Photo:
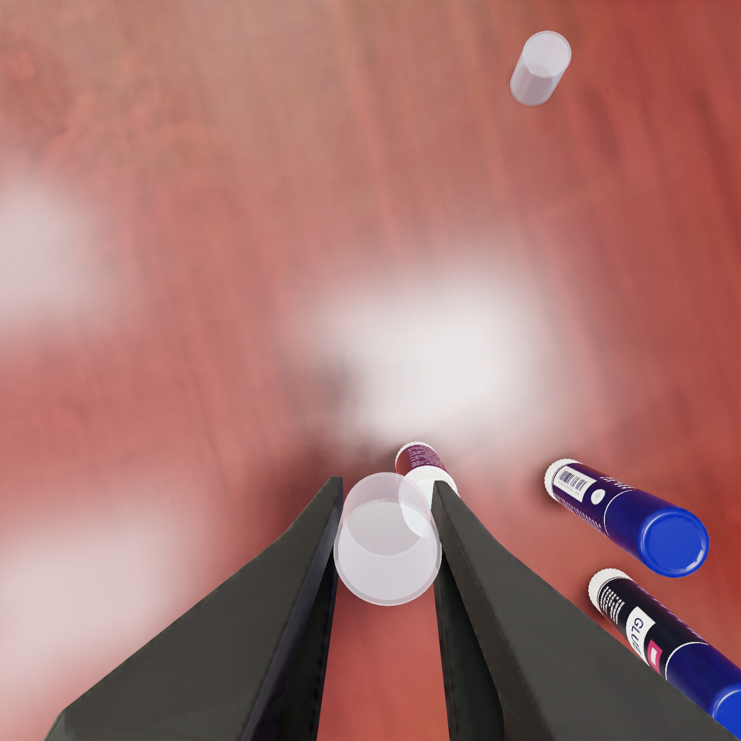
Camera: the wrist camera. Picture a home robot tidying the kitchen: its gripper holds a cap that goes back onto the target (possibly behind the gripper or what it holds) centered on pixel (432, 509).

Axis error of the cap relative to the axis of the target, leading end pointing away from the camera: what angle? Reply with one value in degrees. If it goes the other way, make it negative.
-2
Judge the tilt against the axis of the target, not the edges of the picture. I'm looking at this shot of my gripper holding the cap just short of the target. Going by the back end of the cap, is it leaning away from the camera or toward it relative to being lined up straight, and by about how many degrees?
Away from the camera, 2°
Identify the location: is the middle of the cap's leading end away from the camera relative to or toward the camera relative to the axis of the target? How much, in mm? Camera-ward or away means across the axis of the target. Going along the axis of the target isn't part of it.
Toward, 12.4 mm
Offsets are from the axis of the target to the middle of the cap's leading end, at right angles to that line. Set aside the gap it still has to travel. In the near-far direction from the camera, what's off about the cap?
It's too near the camera.
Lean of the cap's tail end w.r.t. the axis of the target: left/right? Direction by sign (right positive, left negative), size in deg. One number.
1
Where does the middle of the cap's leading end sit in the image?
(386, 515)
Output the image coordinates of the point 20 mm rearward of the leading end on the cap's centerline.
(387, 544)
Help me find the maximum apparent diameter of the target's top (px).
61 px
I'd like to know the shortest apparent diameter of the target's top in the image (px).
59 px
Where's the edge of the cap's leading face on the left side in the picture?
(343, 522)
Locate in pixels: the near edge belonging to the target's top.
(427, 479)
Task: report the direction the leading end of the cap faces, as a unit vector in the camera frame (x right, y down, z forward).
[0.02, -0.02, 1.00]
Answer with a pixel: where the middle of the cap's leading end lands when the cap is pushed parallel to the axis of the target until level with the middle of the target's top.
(386, 483)
